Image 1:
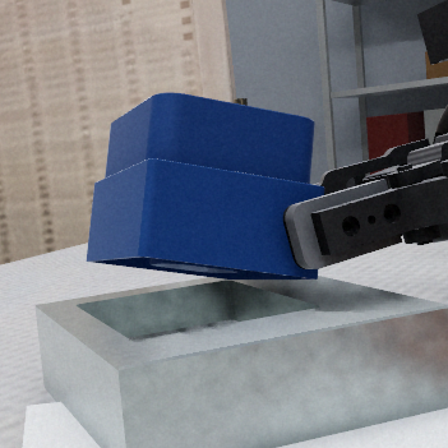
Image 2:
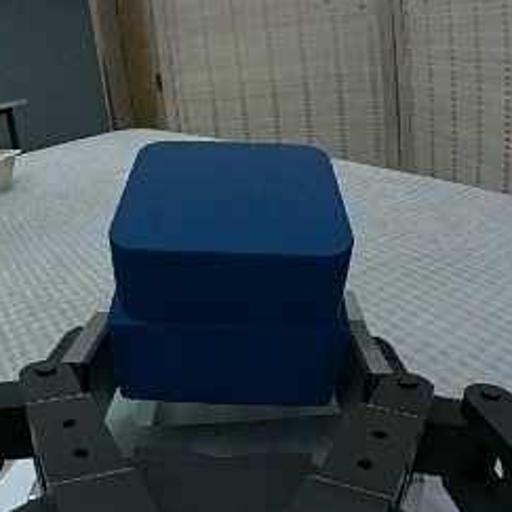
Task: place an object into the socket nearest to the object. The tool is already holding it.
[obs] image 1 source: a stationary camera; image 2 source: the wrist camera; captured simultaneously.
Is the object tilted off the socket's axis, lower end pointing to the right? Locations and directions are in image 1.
no
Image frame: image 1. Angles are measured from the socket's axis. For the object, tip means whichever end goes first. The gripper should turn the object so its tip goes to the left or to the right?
So the tip goes to the right.
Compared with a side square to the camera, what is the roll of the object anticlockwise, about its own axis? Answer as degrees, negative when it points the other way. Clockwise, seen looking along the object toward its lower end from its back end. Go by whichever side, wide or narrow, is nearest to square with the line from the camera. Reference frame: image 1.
23.7
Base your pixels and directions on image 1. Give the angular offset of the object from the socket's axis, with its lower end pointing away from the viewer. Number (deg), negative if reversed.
-13.3
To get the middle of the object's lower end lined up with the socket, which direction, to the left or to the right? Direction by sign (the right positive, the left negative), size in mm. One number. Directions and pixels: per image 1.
-3.0
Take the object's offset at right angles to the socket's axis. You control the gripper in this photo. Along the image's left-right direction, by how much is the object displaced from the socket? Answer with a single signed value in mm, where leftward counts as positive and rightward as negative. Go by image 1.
-3.0 mm
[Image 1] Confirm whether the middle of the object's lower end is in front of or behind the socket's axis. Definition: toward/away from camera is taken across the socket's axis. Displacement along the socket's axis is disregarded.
in front
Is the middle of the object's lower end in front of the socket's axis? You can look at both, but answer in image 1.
yes
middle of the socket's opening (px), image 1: (187, 305)
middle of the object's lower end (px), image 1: (192, 269)
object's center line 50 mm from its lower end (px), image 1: (205, 134)
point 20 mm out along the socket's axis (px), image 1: (182, 252)
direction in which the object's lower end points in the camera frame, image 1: [-0.11, 0.99, -0.10]
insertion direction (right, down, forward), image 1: [0.11, 0.99, 0.10]
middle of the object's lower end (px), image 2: (228, 328)
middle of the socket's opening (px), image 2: (243, 358)
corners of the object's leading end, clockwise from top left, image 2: (147, 266), (313, 272), (332, 406), (118, 398)
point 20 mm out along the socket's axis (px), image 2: (237, 308)
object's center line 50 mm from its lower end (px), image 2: (232, 200)
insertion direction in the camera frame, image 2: [0.12, 0.91, 0.39]
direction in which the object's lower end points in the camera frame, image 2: [-0.01, 0.78, 0.62]
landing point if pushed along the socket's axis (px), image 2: (232, 362)
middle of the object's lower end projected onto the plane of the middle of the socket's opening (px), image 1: (196, 306)
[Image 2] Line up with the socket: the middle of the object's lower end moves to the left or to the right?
right
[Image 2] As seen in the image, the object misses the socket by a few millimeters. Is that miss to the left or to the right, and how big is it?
To the left, 3.9 mm
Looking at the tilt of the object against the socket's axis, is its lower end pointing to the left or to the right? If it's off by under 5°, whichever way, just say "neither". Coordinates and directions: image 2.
left
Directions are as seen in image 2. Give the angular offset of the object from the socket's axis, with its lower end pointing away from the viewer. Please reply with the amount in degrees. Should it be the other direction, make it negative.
15.7
